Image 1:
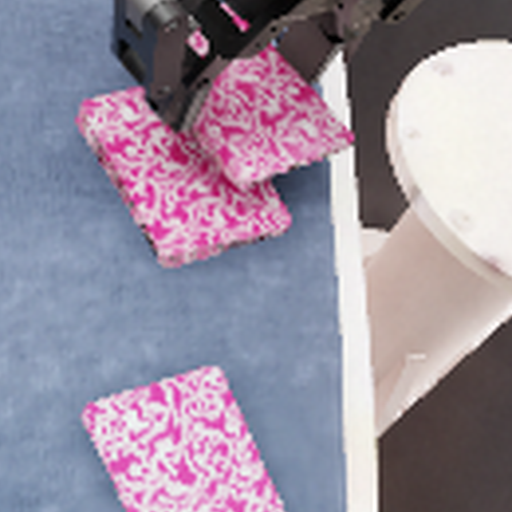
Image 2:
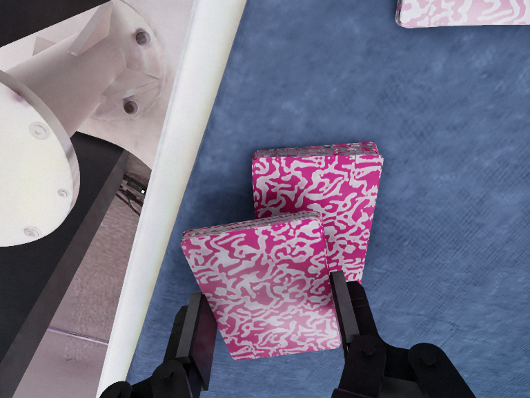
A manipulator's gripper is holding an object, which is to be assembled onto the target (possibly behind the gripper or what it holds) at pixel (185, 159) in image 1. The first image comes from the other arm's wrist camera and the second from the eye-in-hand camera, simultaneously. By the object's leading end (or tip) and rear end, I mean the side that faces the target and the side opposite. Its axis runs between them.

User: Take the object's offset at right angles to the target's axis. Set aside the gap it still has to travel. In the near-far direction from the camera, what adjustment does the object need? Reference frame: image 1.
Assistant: Move it nearer the camera.
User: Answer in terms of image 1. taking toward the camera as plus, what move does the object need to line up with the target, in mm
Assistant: +25.6 mm
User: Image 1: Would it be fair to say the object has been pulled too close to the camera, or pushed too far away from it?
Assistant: pushed
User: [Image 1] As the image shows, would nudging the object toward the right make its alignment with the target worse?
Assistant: Yes
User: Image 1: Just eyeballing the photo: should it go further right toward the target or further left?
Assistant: It should go further left.
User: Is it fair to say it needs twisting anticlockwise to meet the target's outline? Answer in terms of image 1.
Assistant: No
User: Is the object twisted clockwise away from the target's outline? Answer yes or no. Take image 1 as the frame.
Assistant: No
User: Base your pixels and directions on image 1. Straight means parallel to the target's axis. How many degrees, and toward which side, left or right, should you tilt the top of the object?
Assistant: 2 degrees, left
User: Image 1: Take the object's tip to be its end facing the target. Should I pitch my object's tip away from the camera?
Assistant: Yes.
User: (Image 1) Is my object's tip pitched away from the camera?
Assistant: No.
